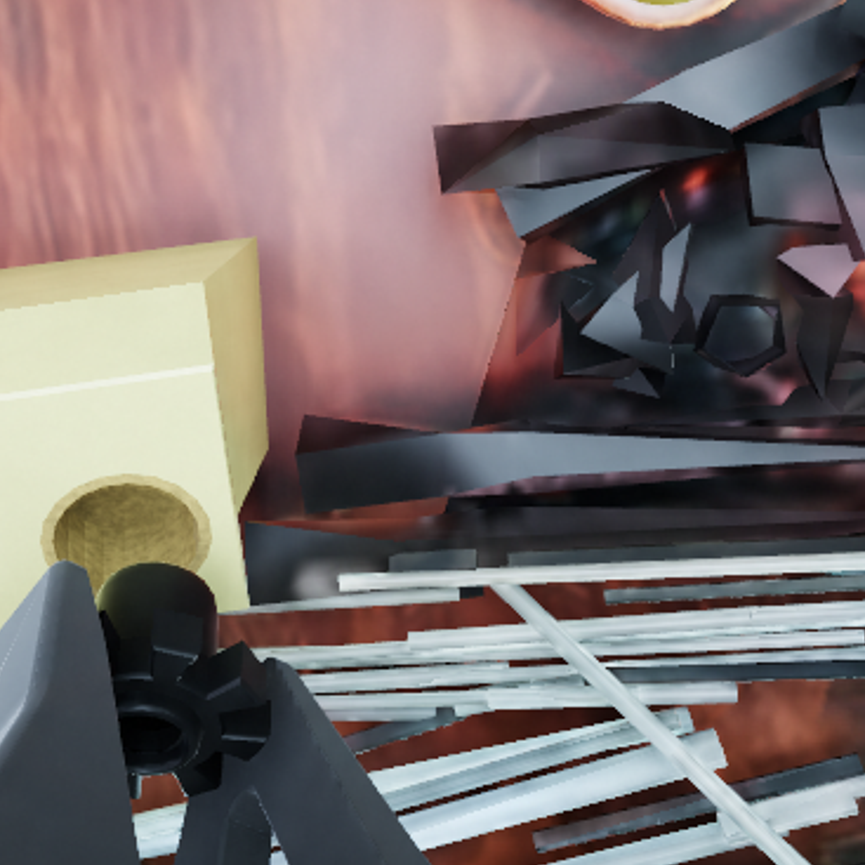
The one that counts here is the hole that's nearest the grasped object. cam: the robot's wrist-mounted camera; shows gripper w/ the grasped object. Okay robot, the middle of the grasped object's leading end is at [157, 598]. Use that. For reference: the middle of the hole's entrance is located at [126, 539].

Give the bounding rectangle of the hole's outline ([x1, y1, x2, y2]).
[53, 483, 199, 592]
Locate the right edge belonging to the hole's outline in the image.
[200, 535]
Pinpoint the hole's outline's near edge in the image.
[123, 483]
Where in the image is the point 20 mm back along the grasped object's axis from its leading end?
[142, 744]
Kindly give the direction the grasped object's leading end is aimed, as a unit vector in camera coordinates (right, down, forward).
[0.05, -0.60, 0.80]
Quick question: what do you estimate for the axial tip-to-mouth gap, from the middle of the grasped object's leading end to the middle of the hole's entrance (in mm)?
12.5 mm
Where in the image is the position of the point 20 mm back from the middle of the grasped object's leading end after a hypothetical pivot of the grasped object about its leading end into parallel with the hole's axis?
[165, 737]
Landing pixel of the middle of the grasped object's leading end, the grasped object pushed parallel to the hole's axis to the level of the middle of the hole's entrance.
[153, 524]
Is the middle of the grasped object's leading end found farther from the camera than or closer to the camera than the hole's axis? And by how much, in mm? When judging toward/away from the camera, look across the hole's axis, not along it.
closer, 2.2 mm
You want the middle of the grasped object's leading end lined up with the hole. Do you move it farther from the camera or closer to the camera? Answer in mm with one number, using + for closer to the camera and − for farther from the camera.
-2.2
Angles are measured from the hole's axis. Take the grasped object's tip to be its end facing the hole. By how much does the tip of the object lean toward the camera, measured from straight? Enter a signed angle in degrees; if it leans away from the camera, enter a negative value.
3°
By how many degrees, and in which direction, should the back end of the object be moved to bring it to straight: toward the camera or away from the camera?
3°, toward the camera
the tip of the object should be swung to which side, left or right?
left
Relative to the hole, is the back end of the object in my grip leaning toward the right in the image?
No
